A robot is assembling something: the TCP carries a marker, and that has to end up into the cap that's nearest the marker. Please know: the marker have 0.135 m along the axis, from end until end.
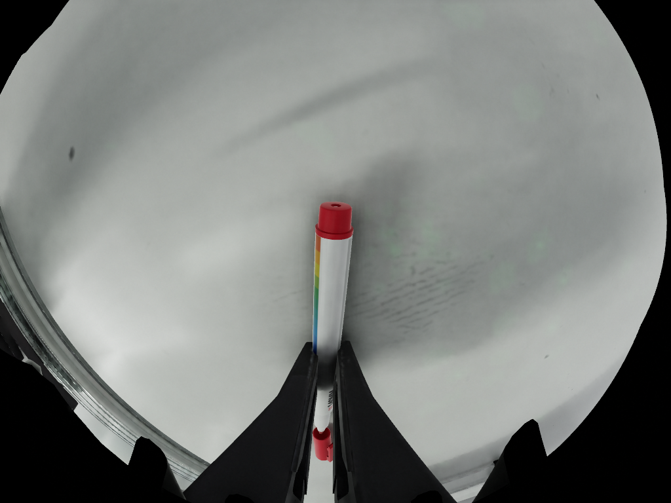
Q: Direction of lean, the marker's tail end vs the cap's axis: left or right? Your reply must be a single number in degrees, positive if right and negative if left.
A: 3.5
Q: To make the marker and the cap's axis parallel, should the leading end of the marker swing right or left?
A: right
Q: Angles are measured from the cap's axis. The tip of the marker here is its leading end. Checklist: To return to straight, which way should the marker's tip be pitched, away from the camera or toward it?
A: The tip should be pitched 2.5° toward the camera.
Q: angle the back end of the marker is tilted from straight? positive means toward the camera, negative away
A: +2.5°
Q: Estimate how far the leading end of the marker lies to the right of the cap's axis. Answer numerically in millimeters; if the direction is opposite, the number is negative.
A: 0
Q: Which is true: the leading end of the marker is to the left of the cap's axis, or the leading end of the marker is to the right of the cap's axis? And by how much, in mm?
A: 0 mm
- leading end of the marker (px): [320, 432]
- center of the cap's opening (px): [321, 432]
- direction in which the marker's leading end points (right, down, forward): [-0.06, 0.89, 0.45]
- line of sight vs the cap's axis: 24.8°
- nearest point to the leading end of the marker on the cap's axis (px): [321, 432]
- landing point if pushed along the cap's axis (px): [321, 433]
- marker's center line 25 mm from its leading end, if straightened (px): [318, 414]
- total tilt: 4.3°
